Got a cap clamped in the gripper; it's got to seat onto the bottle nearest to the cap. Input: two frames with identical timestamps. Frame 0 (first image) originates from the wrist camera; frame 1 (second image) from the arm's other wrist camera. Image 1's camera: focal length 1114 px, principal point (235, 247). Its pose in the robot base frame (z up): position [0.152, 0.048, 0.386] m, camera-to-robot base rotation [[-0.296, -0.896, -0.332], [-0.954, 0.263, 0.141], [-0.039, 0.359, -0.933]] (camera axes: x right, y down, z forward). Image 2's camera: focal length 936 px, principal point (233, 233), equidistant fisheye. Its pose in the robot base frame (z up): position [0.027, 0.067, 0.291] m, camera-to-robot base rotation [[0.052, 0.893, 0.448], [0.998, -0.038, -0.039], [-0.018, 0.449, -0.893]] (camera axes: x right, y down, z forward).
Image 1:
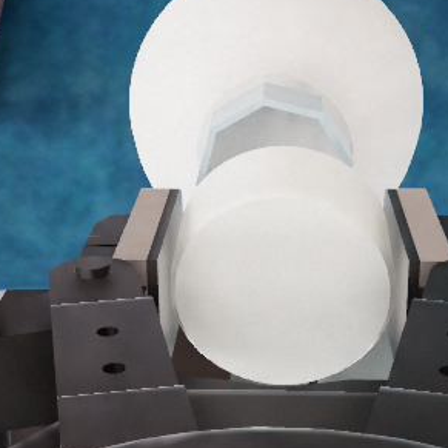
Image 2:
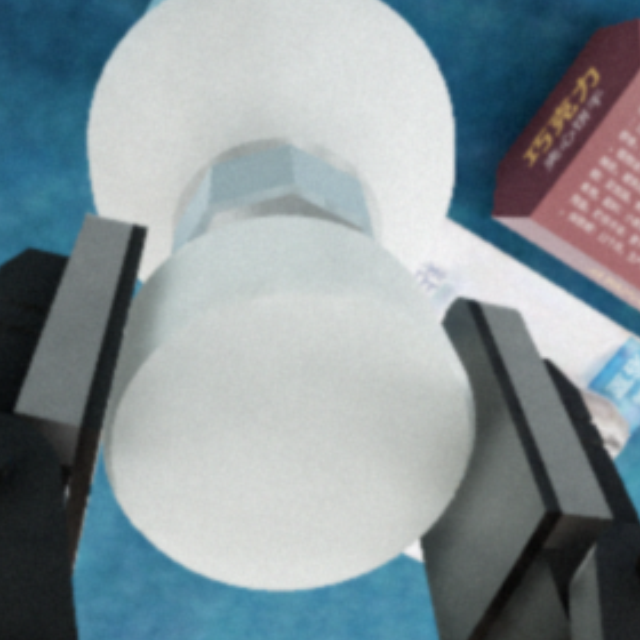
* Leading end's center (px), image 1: (283, 243)
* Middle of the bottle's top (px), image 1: (274, 174)
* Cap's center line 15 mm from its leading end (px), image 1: (282, 286)
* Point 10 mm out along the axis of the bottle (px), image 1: (274, 190)
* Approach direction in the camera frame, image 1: [0.04, -0.36, 0.93]
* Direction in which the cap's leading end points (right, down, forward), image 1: [0.06, -0.46, 0.89]
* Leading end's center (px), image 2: (279, 369)
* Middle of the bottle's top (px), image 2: (279, 284)
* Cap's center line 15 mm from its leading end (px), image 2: (290, 444)
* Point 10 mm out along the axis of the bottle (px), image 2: (281, 323)
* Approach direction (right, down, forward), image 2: [0.02, -0.45, 0.89]
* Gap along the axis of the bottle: 26.5 mm
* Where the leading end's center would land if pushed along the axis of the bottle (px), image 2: (274, 256)
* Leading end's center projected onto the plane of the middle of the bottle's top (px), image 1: (283, 195)
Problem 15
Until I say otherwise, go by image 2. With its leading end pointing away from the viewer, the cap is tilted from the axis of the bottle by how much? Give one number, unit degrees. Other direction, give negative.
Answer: 6
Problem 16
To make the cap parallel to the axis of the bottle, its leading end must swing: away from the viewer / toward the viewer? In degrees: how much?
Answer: Toward, 6°
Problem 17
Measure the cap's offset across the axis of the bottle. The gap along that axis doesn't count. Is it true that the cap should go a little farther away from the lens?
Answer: Yes
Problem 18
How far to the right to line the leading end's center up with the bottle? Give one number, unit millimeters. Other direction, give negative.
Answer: 0.4
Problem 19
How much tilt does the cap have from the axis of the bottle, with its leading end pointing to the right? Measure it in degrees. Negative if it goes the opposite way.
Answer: -3
